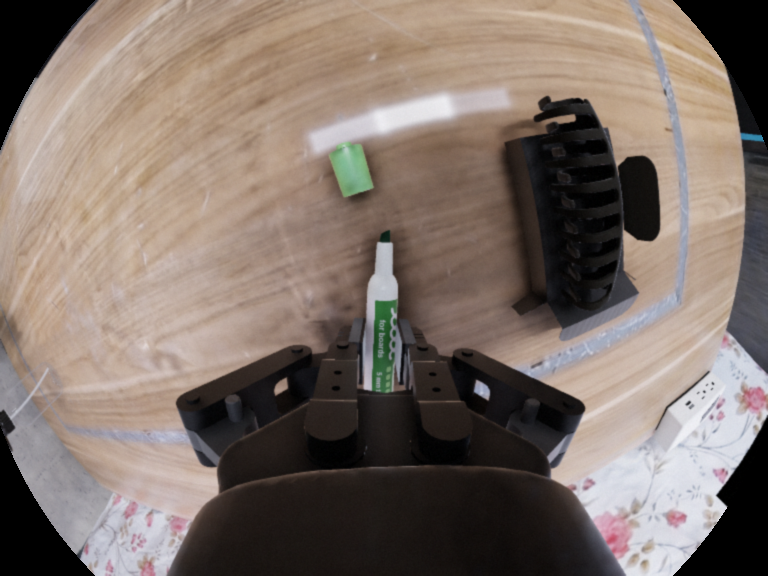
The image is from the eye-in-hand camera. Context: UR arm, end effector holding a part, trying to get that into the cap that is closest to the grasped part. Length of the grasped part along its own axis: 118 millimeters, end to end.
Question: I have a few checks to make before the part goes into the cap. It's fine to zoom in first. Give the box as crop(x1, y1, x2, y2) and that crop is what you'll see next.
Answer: crop(300, 150, 460, 310)
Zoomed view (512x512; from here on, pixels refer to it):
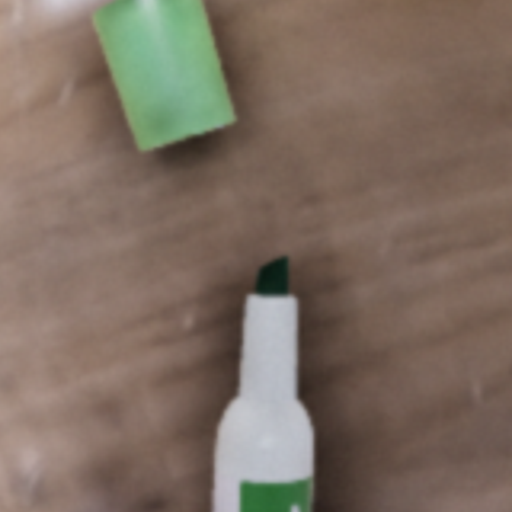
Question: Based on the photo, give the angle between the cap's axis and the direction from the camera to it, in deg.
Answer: 89.4°
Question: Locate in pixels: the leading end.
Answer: (278, 255)
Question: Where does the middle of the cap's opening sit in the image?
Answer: (187, 136)
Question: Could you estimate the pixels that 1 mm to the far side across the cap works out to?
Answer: 0.2
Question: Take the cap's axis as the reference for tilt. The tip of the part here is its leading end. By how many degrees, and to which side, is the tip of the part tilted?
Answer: 19.5° to the right
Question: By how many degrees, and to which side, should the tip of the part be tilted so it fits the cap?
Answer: 19.5° to the left
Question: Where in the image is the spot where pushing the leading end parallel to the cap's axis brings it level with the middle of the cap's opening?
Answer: (237, 121)
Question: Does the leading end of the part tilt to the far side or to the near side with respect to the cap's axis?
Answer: far side
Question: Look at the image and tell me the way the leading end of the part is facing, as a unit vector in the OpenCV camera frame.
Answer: [0.04, -0.97, -0.23]
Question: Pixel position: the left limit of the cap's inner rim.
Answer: (158, 146)
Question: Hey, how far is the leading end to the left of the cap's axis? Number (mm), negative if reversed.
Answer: -8.0
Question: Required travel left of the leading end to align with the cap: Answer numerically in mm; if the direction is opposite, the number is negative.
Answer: +8.0
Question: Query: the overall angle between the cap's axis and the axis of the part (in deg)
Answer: 20.5°
